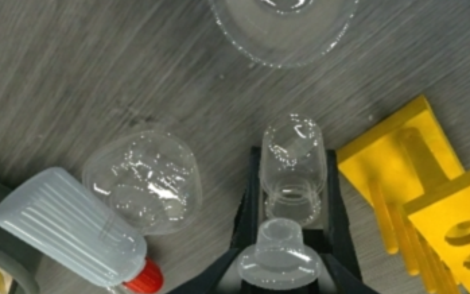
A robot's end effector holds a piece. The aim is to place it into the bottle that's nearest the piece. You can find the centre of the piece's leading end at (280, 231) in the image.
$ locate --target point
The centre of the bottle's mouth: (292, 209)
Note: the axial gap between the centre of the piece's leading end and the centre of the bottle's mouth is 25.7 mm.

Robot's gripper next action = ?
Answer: Swing the piece's back end 5° nearer to the camera, pivoting on its leading end. Move the piece 0.66 cm to the right and 1.00 cm further from the camera. Then push it straight in.

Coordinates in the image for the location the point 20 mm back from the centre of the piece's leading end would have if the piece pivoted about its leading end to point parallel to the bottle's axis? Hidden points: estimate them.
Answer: (279, 264)

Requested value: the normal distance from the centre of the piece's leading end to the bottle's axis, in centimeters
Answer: 1.20 cm
